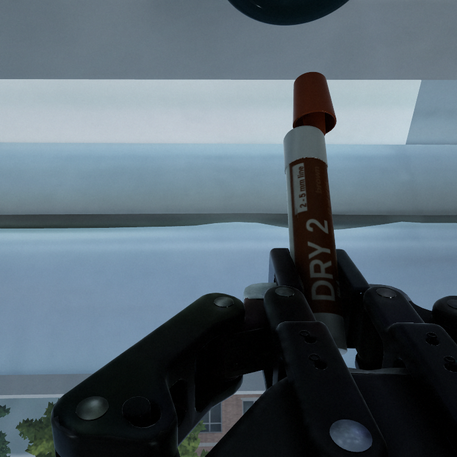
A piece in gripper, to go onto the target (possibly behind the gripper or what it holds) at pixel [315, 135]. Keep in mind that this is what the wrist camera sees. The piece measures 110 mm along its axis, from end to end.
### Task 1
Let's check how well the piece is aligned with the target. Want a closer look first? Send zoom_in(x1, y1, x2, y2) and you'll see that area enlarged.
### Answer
zoom_in(250, 110, 350, 210)
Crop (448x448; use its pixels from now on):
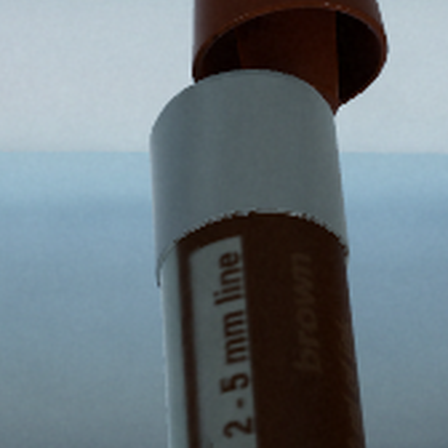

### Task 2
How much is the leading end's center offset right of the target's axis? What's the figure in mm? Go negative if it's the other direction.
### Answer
-5

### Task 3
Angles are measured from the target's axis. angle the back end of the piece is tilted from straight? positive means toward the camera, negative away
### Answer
+6°

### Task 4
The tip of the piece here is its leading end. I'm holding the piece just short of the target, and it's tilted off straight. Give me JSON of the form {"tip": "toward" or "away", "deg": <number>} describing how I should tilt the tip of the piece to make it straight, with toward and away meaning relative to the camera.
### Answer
{"tip": "toward", "deg": 6}

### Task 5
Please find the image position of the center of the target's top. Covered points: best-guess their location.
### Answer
[295, 112]

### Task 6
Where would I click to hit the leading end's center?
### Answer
[240, 128]

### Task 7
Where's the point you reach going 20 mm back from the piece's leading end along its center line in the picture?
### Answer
[255, 298]

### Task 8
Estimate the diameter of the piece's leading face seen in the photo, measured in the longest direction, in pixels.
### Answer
187

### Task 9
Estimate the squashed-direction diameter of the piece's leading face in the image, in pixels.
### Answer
120

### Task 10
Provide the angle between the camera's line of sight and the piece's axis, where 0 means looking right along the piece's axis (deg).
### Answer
50

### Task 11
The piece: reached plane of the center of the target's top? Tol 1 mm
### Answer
yes

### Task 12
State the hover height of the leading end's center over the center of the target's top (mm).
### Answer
1

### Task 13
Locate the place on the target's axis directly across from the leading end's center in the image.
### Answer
[296, 121]

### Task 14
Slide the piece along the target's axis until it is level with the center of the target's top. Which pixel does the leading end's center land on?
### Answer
[239, 120]

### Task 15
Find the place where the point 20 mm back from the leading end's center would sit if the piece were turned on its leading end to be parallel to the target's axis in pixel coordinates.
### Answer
[259, 310]
